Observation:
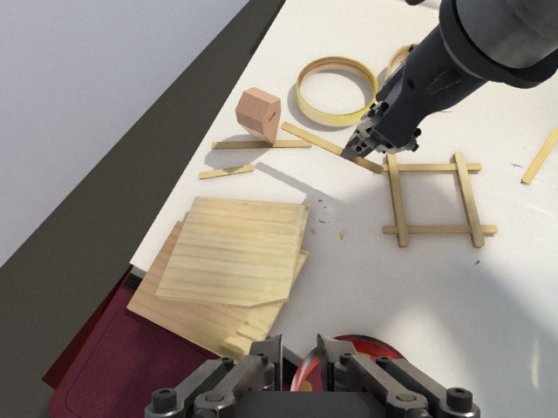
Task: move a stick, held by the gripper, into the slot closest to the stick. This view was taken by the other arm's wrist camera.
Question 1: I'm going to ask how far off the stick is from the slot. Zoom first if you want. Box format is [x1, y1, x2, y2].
[230, 70, 330, 170]
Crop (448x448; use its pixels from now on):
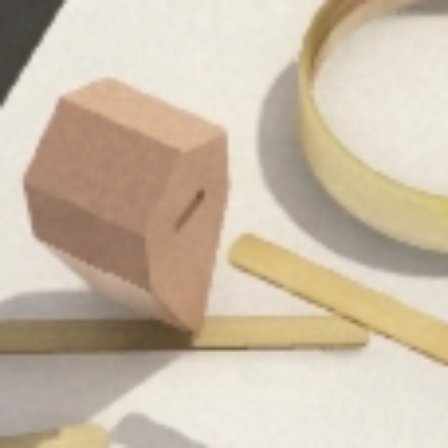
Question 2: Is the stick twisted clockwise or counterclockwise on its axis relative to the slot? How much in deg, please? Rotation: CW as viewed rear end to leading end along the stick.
Can't tell exactly from this view: somewhere between 19° clockwise and 26° counterclockwise. I'd look again from closer, or from another side.
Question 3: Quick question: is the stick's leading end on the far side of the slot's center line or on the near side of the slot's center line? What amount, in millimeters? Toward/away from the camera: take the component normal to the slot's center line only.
Hard to tell from this view: probably between 4 mm to the near side and 7 mm to the far side. I'd look again from closer, or from another side.
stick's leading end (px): (233, 245)
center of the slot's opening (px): (189, 211)
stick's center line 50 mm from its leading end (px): (425, 335)
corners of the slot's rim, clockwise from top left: (202, 187), (203, 199), (175, 235), (174, 223)
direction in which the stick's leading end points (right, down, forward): [-0.85, -0.45, 0.27]
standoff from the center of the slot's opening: 12 mm
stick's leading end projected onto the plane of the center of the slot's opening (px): (190, 226)
